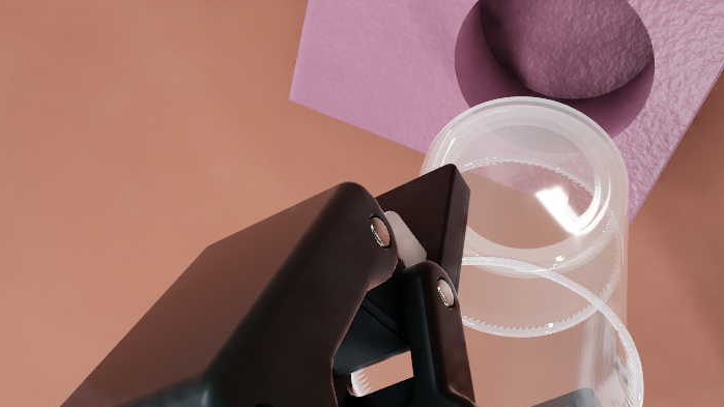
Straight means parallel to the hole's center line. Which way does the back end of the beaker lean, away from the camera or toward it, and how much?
Toward the camera, 5 degrees.
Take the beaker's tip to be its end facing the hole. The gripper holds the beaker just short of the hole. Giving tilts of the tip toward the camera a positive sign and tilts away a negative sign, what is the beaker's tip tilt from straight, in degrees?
-5°
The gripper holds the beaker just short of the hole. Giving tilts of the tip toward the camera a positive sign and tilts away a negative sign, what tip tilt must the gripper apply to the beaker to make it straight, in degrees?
+5°
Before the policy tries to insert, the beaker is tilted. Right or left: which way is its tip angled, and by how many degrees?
Left, 5 degrees
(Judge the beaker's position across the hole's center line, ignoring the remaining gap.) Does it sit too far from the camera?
Yes.
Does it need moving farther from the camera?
No.
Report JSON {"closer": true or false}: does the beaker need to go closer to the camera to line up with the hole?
{"closer": true}
